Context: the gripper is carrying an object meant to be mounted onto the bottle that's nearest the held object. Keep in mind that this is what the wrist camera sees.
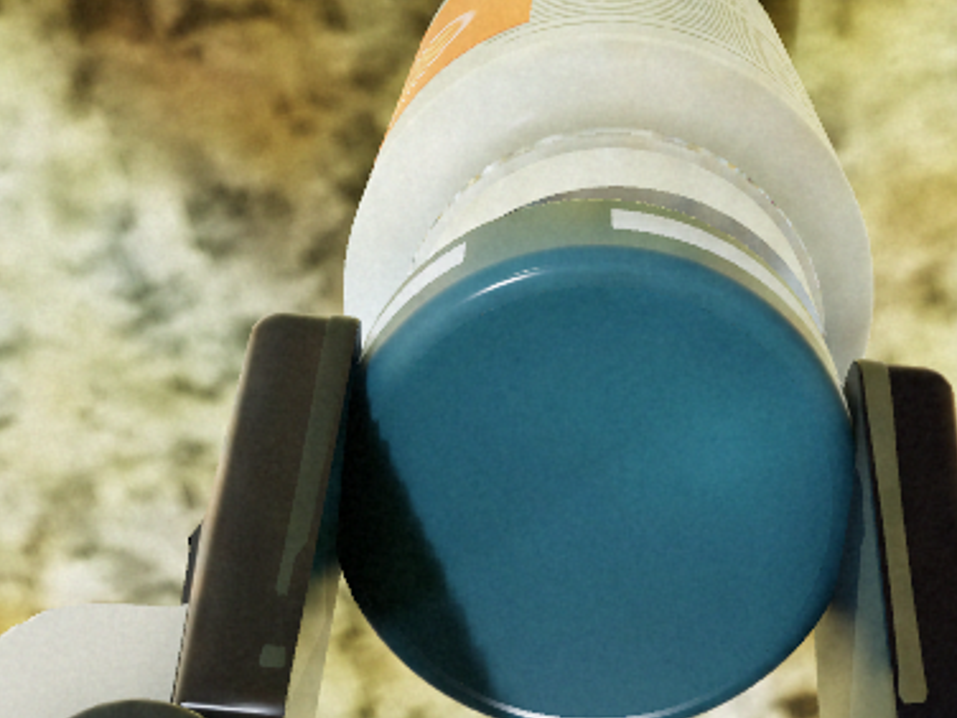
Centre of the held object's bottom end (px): [595, 433]
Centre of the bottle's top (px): [615, 396]
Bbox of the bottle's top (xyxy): [393, 186, 832, 593]
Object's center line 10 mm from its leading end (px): [596, 487]
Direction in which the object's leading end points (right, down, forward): [-0.06, -0.31, 0.95]
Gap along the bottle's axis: 9 mm
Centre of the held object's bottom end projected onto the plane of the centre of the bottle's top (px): [594, 392]
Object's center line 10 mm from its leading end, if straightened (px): [596, 487]

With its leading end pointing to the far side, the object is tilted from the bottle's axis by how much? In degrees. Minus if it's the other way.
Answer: 0

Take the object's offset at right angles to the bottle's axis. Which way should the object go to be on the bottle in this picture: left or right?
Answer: right

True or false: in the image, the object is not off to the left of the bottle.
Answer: False
